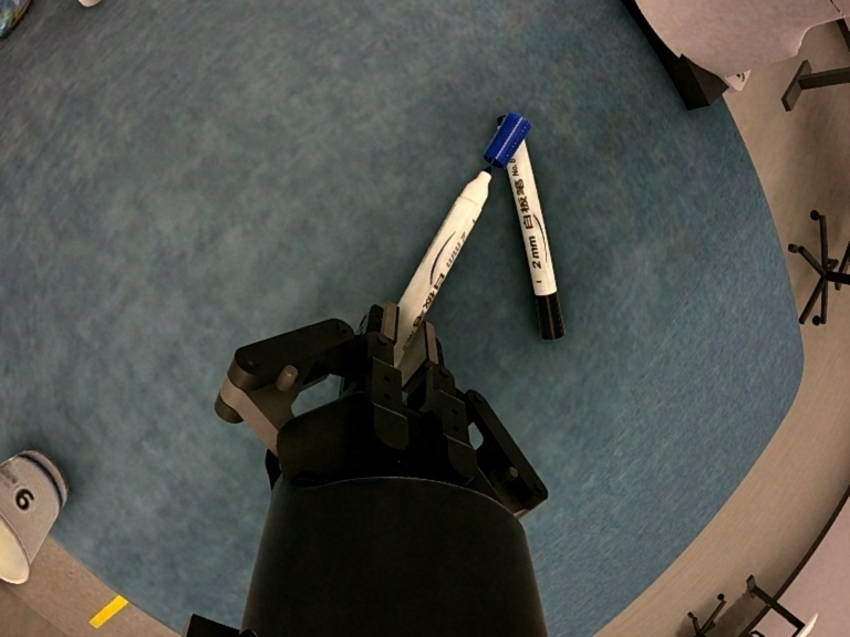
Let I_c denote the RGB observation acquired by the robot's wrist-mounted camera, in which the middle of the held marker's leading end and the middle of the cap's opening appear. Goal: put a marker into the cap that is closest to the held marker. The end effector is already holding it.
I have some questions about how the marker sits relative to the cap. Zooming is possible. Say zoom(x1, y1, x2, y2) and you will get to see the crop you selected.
zoom(420, 120, 540, 240)
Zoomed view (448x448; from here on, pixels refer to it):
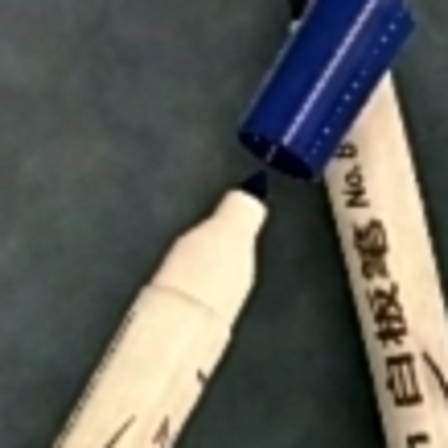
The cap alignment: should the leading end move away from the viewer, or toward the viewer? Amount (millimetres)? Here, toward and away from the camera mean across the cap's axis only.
Can't tell exactly from this view: somewhere between 4.0 mm toward and 7.0 mm away. A closer look or another angle would help.
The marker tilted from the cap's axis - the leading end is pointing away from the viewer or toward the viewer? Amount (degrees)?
12 degrees away
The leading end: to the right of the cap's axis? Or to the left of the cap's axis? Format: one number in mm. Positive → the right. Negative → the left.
-0.3
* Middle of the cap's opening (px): (276, 155)
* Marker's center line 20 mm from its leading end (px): (204, 278)
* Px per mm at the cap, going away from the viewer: 1.7
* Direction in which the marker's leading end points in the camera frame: [0.48, -0.88, 0.06]
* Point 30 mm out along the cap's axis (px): (177, 319)
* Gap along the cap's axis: 4.0 mm
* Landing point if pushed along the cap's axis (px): (276, 152)
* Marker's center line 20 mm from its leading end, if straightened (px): (196, 283)
